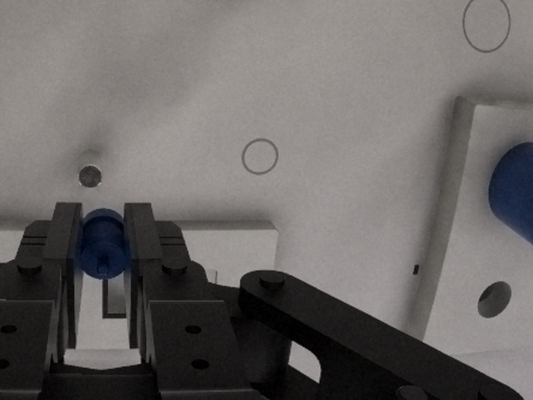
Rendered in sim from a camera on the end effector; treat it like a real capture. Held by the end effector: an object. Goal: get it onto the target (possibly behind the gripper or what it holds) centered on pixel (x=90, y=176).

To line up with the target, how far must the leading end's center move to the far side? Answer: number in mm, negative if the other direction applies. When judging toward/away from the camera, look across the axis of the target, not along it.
-5.7

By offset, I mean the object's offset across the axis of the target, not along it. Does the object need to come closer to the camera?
Yes.

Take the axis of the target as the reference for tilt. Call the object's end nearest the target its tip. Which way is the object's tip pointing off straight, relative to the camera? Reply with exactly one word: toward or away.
toward

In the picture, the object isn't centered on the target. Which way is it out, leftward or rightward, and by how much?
Rightward, 3.5 mm

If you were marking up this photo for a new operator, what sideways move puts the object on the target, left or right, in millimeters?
Left, 3.5 mm
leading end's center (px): (103, 227)
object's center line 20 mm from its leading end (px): (103, 269)
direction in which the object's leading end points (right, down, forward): [-0.03, -0.48, 0.88]
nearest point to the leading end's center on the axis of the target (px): (89, 208)
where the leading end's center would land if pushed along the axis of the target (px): (102, 194)
